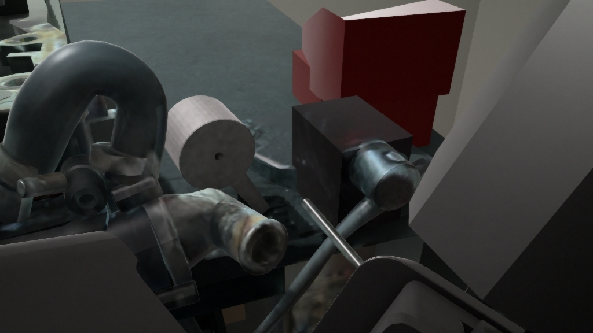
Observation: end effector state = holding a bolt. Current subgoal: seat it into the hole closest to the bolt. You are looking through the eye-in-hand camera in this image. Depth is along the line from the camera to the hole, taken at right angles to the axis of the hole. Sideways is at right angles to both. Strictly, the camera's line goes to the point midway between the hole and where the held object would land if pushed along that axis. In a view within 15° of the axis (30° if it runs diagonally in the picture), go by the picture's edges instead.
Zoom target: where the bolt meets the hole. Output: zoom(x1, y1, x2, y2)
zoom(200, 70, 420, 290)
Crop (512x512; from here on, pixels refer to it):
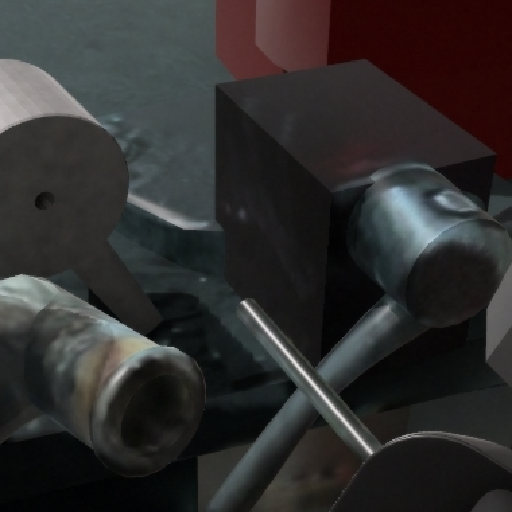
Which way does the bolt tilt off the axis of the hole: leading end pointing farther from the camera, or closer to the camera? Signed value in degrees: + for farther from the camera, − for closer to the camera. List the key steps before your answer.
Leading end at (244, 306)
30 mm back along its center line: (336, 412)
If it were straight, that would be at (335, 400)
The difference has a component of 10.1 px farther from the camera
At about 3.61 px/mm, that's 10.1 / 3.61 = 2.8 mm
Its back end leans asin(2.8 / 30) = 5° that way, so its leading end points closer to the camera
Answer: -5
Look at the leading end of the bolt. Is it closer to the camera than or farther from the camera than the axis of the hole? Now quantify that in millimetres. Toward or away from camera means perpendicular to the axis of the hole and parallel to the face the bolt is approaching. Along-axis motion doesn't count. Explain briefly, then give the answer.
Leading end at (244, 306), hole at (44, 200)
Gap along the axis ≈ 79.7 mm
Pushed straight in, it lands at (78, 134)
Its miss has a component of 27.8 px closer to the camera
Scale that way ≈ 3.4 px/mm
Offset = 27.8 / 3.4 = 8.2 mm
Answer: 8.2 mm closer
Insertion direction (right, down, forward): [-0.49, -0.47, 0.74]
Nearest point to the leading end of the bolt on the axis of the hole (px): (196, 388)
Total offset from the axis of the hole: 18.9 mm
